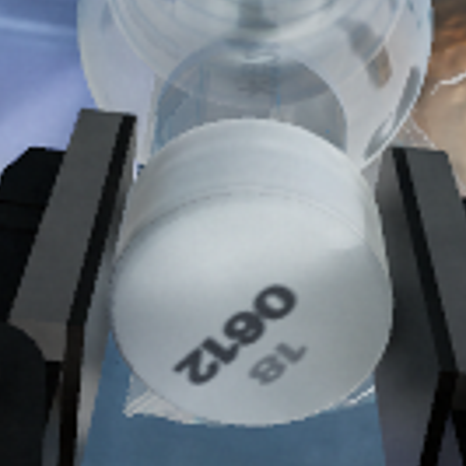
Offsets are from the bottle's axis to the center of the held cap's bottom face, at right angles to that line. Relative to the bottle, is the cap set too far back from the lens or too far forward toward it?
Too far back from the lens, 2 mm.
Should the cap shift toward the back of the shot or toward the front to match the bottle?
Toward the front
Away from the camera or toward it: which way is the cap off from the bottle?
away
